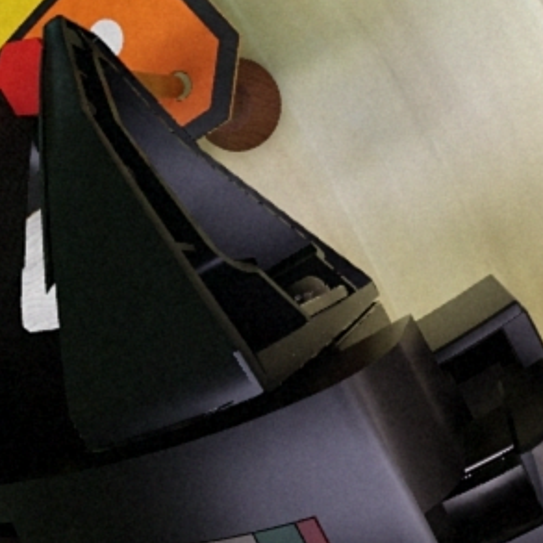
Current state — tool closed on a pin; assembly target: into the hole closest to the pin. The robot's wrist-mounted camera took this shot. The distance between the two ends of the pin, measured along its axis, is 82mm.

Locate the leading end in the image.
(175, 87)
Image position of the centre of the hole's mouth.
(178, 85)
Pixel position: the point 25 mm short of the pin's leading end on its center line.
(144, 85)
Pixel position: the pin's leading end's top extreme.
(175, 75)
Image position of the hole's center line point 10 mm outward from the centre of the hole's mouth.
(165, 85)
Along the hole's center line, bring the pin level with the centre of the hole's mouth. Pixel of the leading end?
(176, 87)
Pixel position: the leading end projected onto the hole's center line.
(177, 85)
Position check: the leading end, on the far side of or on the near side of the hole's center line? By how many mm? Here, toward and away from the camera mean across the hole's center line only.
1 mm to the far side
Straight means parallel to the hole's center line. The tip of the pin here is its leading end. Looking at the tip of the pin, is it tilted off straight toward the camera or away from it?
Away
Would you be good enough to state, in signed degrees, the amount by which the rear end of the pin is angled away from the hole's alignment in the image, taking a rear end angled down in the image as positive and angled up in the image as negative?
-2°
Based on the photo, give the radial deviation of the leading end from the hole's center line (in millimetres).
1
